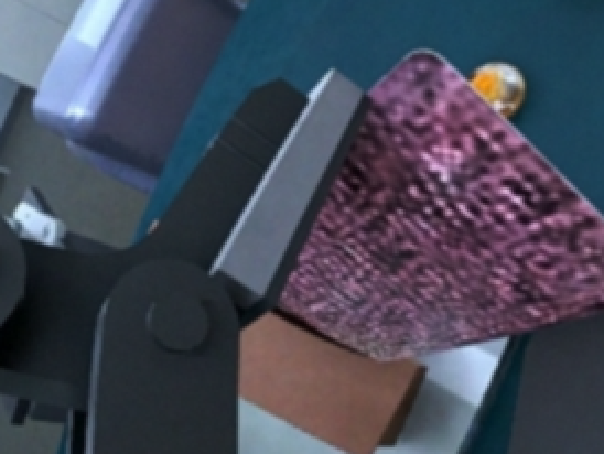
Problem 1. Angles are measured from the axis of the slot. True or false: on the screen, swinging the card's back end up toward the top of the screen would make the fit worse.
True
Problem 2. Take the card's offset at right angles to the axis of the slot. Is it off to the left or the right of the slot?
right
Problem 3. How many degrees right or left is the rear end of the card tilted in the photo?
24° right.
